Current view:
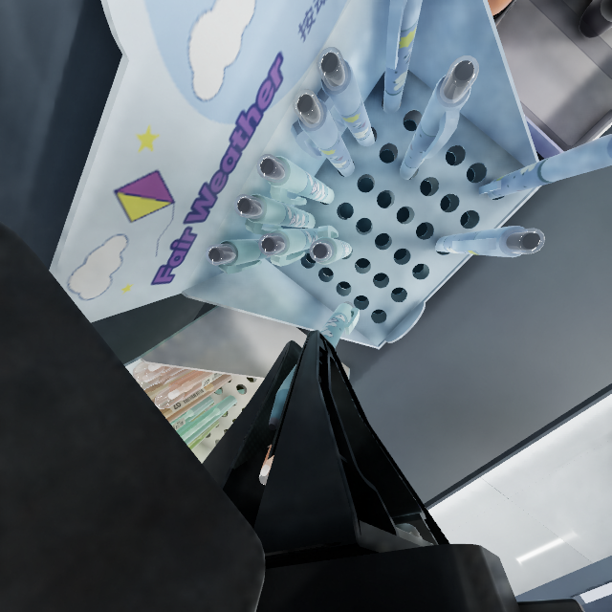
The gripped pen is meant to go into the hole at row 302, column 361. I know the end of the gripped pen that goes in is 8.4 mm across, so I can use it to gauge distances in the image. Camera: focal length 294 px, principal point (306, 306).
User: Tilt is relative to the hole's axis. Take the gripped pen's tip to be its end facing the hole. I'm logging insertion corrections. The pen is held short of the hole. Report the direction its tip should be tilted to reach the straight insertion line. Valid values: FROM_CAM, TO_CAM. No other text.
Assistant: TO_CAM
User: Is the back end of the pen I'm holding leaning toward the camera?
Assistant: Yes.
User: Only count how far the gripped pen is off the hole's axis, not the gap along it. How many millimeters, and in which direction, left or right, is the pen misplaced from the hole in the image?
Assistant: 9 mm, left
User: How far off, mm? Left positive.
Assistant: 9 mm
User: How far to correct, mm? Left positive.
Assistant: -9 mm
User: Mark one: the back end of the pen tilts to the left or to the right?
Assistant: left
